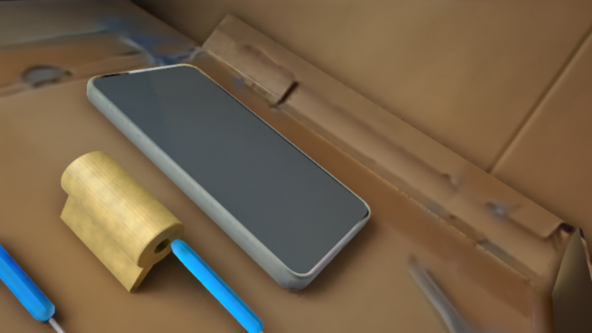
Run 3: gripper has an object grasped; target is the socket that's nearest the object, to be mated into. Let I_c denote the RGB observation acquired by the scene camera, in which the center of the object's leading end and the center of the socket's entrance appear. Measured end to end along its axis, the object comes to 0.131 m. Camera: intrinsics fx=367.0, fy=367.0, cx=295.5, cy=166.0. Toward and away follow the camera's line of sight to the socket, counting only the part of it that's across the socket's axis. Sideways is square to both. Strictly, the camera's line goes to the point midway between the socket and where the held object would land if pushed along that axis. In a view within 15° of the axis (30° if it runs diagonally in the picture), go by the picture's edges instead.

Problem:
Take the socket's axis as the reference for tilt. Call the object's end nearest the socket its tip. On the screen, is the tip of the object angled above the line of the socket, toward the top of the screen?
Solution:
Yes

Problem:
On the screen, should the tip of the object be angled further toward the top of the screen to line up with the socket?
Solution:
No

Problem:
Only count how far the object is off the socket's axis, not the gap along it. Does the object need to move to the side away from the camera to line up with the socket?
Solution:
No

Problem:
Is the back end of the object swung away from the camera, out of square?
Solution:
Yes

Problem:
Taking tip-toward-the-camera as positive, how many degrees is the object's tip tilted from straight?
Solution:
4 degrees

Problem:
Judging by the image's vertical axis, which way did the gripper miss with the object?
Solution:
Up

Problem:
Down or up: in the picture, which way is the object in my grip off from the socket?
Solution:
up
